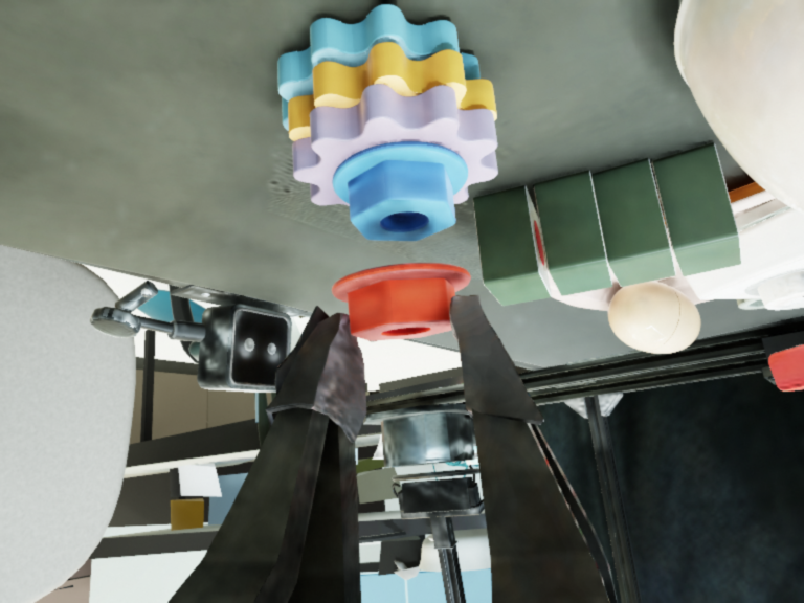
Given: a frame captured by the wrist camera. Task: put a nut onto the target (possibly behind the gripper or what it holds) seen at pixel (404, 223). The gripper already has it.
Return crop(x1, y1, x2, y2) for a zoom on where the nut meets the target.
crop(300, 150, 500, 350)
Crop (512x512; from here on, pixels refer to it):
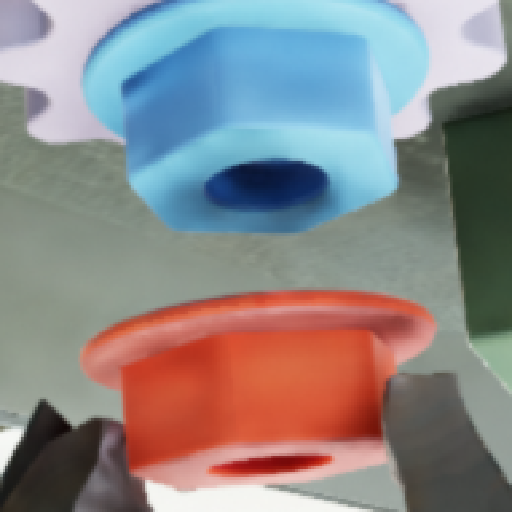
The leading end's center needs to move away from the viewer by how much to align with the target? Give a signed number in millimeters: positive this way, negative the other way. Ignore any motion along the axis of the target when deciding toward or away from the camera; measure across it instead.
-4.2
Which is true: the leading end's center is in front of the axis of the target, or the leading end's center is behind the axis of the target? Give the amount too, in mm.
4.2 mm behind
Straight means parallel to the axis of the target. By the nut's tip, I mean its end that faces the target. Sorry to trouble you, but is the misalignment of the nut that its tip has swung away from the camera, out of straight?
No
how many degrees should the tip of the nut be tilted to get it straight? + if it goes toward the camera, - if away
-5.1°
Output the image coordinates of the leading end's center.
(257, 335)
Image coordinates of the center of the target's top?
(266, 188)
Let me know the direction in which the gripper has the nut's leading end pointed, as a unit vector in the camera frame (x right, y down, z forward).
[-0.10, -0.97, 0.20]
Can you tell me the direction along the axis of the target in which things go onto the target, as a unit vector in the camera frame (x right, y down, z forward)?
[-0.08, -0.95, 0.29]
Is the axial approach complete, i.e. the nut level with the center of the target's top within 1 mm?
No
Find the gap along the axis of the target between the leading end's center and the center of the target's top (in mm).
13.5
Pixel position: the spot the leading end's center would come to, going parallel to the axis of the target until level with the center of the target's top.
(245, 208)
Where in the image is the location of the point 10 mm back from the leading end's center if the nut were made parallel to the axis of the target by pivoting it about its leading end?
(265, 433)
